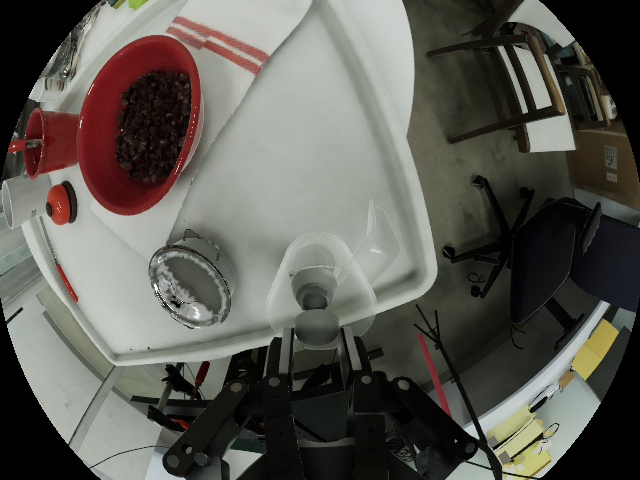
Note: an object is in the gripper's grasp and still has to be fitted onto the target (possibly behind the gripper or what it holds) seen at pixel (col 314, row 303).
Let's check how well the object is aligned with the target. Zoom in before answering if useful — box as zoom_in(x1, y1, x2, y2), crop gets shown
zoom_in(270, 260, 370, 360)
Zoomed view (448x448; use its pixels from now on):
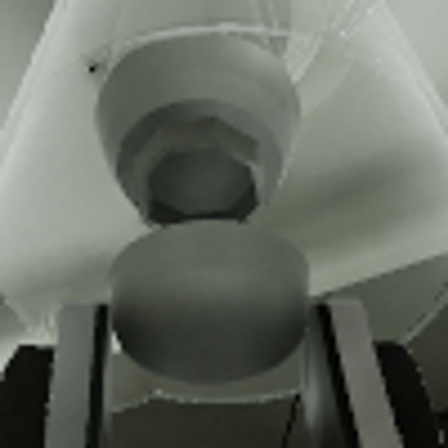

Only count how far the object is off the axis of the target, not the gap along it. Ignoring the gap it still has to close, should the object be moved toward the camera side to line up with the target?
No

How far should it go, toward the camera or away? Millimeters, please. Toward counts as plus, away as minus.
-5.4 mm

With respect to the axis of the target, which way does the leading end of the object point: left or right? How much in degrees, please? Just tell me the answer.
0°

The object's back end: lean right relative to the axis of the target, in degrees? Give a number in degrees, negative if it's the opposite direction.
0

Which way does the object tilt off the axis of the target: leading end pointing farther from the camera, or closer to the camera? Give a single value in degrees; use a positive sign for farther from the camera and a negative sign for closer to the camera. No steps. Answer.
-10

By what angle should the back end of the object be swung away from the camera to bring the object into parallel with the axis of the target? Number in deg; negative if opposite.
-10
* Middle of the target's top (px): [200, 195]
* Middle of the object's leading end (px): [208, 285]
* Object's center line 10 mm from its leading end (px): [211, 340]
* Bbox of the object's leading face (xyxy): [107, 219, 310, 341]
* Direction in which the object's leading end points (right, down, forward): [-0.04, -0.52, 0.86]
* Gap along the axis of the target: 29.1 mm
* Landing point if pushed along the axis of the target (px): [204, 170]
